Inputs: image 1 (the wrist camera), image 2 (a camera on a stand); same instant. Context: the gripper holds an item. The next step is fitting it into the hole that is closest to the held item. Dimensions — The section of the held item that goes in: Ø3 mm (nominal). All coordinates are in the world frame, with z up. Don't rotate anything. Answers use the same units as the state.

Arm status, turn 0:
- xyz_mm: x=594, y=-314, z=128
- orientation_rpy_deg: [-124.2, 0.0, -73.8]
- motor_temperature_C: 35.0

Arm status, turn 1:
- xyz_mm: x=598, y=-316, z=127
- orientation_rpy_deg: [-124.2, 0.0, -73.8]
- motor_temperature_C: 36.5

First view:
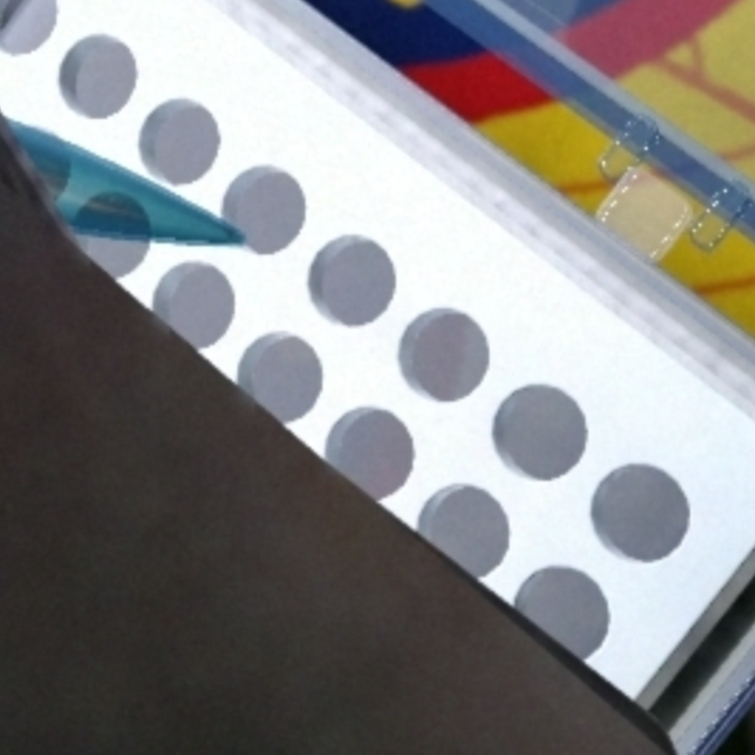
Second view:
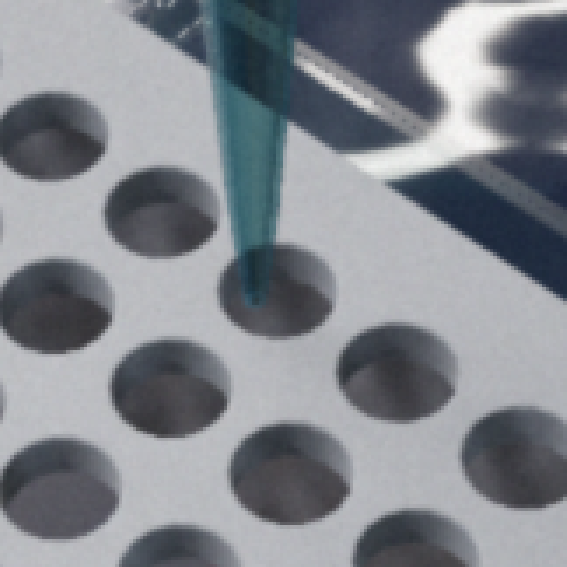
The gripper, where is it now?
x=598, y=-316, z=127
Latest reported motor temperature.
36.5 C
